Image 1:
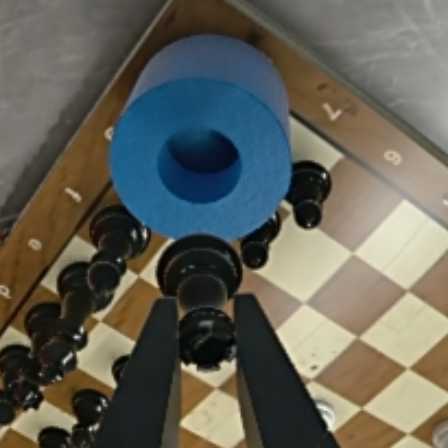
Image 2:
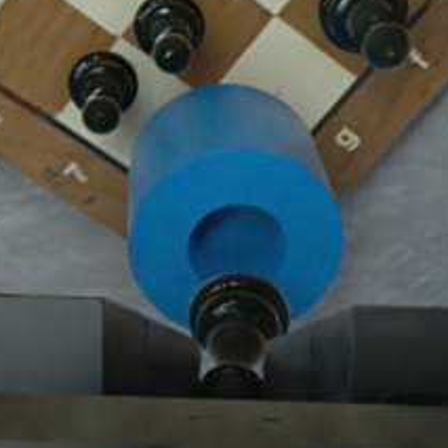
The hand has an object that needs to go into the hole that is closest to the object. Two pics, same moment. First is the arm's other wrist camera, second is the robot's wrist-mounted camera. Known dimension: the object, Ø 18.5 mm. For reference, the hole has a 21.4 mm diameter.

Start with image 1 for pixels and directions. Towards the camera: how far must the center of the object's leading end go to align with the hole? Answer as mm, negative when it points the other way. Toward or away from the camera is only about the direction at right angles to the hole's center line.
+6.1
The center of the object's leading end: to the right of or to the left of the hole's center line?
right
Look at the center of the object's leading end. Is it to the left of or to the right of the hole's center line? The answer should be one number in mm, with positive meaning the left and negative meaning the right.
-4.1
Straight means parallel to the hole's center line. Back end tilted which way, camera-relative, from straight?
Toward the camera.
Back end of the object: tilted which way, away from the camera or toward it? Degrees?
Toward the camera, 3.9°
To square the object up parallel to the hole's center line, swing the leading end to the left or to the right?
right
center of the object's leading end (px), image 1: (199, 268)
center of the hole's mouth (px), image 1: (199, 166)
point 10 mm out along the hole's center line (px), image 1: (195, 184)
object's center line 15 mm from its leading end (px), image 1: (203, 308)
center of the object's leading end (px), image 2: (239, 312)
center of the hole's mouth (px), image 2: (237, 248)
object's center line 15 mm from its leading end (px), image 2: (234, 363)
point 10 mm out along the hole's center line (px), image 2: (241, 272)
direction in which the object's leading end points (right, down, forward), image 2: [0.07, -0.49, 0.87]
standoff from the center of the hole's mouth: 35.6 mm
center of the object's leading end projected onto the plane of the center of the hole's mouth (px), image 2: (224, 221)
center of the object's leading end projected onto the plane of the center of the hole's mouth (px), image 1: (211, 190)
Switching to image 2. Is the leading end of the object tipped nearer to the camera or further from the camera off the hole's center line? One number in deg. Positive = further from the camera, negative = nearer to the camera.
-0.9
